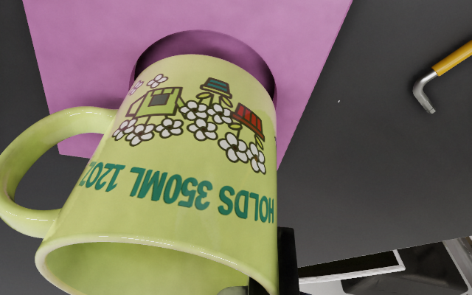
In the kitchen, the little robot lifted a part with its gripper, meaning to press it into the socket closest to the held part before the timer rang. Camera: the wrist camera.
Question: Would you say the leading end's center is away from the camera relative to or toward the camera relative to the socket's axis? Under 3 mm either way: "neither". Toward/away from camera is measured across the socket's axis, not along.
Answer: away
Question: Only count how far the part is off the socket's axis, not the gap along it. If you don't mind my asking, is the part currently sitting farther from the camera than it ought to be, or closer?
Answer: farther
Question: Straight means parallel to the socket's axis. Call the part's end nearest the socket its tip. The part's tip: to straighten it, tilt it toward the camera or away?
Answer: Away, by 6°.
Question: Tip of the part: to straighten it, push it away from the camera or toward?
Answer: Away
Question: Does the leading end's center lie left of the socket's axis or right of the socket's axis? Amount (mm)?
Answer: right, 0.8 mm
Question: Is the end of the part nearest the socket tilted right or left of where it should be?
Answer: right
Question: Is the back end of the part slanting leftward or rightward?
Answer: It slants leftward.
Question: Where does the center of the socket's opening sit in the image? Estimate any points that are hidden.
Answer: [203, 103]
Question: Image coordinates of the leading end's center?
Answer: [203, 118]
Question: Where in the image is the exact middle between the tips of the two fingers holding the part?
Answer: [270, 238]
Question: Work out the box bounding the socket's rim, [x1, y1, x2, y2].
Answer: [128, 30, 277, 155]
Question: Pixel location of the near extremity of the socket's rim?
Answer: [212, 30]
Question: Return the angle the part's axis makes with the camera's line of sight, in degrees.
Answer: 43 degrees
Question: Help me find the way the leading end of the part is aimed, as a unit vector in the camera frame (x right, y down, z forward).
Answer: [0.09, -0.73, 0.68]
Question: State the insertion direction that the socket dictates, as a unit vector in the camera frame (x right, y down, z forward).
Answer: [-0.01, -0.67, 0.74]
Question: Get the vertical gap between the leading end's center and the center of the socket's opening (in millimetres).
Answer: 7.0 mm
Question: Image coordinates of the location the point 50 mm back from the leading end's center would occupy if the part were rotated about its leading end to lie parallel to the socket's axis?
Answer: [195, 183]
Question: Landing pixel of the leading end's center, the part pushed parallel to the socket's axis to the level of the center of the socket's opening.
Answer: [204, 111]
